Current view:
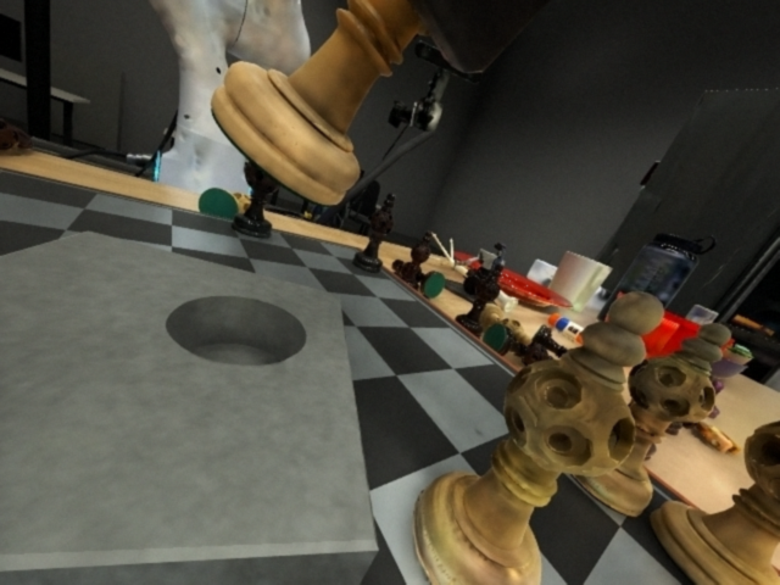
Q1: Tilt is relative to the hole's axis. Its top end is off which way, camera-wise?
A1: Toward the camera.

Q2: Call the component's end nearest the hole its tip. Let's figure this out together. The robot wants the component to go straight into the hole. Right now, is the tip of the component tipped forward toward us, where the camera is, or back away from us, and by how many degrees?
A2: Back away from us, 16.1 degrees.

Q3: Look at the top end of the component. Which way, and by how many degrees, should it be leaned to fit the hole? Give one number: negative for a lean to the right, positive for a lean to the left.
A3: +19.1°
